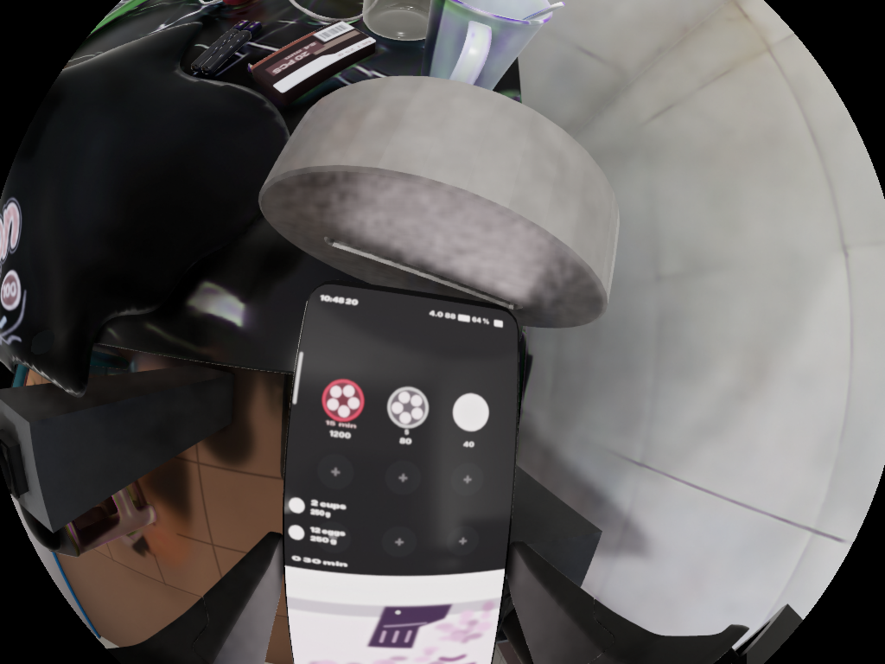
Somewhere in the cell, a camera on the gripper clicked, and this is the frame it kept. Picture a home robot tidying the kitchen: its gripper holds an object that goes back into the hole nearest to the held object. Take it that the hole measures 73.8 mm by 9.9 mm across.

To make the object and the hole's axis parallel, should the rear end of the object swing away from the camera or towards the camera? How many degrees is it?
13.4 degrees away

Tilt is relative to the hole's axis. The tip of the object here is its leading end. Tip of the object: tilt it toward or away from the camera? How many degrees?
Toward, 13.4°

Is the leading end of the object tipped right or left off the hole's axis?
Left

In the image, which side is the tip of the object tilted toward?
Left

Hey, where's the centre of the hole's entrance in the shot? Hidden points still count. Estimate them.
[425, 274]

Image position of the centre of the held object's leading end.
[418, 293]

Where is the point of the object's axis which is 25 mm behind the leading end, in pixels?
[412, 366]

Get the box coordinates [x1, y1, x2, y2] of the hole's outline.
[325, 236, 521, 308]

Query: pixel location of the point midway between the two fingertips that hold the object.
[394, 554]

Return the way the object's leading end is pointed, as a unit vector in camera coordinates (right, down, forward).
[0.06, -0.95, 0.29]

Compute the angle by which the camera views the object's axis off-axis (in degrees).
66.5

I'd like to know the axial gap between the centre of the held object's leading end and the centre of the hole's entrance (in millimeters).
7.2

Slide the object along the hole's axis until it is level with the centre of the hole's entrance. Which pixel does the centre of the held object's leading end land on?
[425, 274]
